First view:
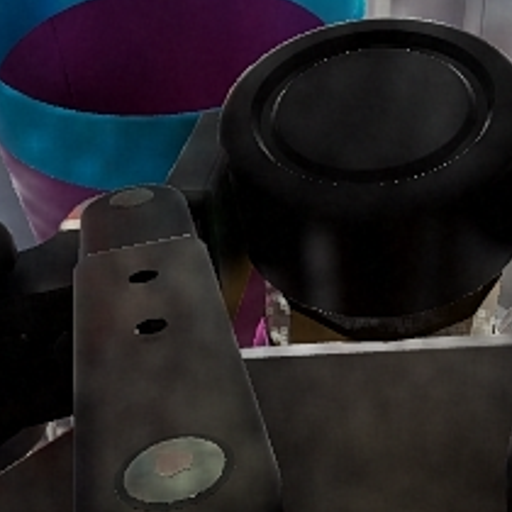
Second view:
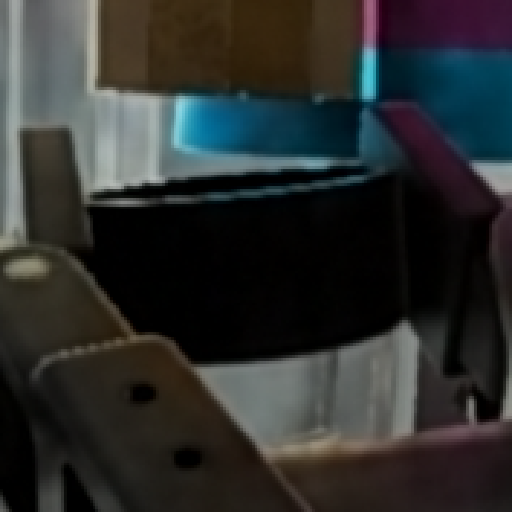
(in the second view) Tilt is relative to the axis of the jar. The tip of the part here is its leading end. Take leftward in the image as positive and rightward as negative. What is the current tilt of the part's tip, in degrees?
7.4°

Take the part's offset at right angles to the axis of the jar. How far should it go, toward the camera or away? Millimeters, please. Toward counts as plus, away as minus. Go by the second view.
-2.1 mm
